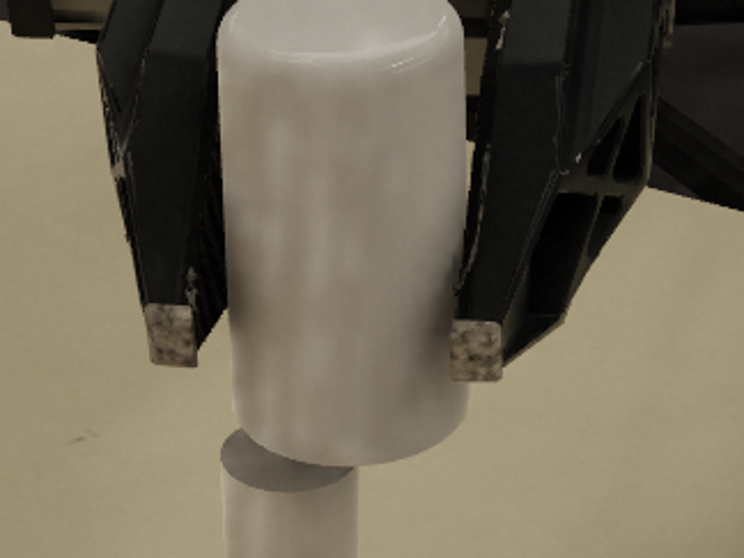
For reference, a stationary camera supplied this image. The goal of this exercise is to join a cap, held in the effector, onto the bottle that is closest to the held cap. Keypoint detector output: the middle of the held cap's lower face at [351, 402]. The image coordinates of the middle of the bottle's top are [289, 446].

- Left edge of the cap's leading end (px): [232, 406]
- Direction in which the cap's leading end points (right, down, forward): [0.02, 0.83, 0.56]
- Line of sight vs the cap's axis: 57.6°
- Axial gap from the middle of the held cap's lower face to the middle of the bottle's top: 0.75 cm
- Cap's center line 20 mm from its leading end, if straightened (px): [349, 228]
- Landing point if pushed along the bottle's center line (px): [352, 463]
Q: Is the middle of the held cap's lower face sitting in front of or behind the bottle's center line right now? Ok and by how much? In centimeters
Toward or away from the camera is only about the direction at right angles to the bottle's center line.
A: 0.35 cm in front
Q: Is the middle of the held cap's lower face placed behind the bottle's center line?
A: No
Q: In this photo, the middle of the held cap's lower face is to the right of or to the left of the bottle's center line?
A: Right
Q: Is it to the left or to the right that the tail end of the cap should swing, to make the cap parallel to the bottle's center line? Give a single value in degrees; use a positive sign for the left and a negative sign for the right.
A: -0.8
